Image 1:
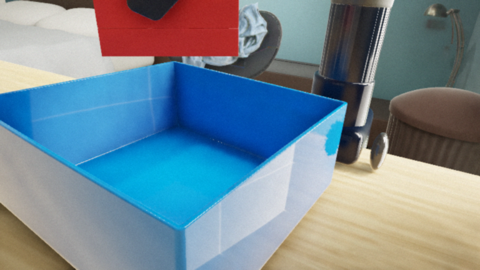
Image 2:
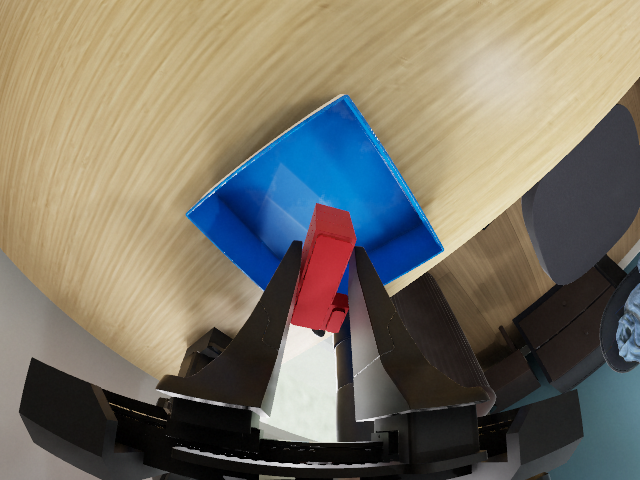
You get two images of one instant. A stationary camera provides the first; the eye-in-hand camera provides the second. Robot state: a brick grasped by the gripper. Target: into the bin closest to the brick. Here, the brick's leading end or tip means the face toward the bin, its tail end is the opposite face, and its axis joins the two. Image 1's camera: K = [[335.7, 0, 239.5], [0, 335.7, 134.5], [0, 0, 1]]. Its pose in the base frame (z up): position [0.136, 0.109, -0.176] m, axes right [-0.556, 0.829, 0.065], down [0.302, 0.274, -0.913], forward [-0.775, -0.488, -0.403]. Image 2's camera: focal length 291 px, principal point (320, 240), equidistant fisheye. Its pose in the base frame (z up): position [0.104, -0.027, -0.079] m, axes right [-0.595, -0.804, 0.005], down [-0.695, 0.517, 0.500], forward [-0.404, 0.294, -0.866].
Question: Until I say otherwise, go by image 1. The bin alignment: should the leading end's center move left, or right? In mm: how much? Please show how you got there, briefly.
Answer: Leading end at (173, 52), bin at (175, 101)
Gap along the axis ≈ 19.7 mm
Pushed straight in, it lands at (174, 102)
Its miss has a component of 0.7 px left
Scale that way ≈ 2.55 px/mm
Offset = 0.7 / 2.55 = 0.3 mm
Answer: right, 0.3 mm
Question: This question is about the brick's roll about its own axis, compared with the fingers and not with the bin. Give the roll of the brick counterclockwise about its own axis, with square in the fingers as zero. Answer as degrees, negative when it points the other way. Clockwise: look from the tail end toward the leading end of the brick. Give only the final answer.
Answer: -9
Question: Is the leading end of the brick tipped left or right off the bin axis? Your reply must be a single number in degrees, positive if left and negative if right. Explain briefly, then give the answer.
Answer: Leading end at (173, 52)
10 mm back along its center line: (171, 24)
If it were straight, that would be at (173, 24)
The difference has a component of 1.6 px left
At about 2.81 px/mm, that's 1.6 / 2.81 = 0.6 mm
Its tail end leans asin(0.6 / 10) = 3° that way, so its leading end points right
Answer: -3
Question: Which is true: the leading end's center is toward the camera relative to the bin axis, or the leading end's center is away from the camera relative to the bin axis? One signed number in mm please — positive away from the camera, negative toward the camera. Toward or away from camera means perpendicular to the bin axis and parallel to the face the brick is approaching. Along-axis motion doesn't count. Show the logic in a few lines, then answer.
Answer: Image 1: leading end at (173, 52), bin at (175, 101)
Image 2: leading end at (318, 251), bin at (319, 232)
Let g be the gap along the axis, d the offset away from image 1's camera, and s the offset to the right in image 1
s ≈ -0.3 mm
In image 1 it looks 18.5 mm out along the axis: 0.95 g + 0.32 d = 18.5
In image 2 it looks -0.5 mm across the axis (right is positive): 0.99 d - 0.17 s = -0.5
Solving: g = 19.7 mm, d = -0.6 mm
Answer: -0.6
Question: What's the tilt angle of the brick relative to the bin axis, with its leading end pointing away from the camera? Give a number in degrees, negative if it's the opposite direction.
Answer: 0
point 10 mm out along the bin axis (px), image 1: (174, 77)
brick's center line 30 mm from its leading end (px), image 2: (318, 287)
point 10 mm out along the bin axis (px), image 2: (319, 241)
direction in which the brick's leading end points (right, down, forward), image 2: [-0.01, -0.45, 0.89]
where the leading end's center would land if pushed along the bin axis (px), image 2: (318, 232)
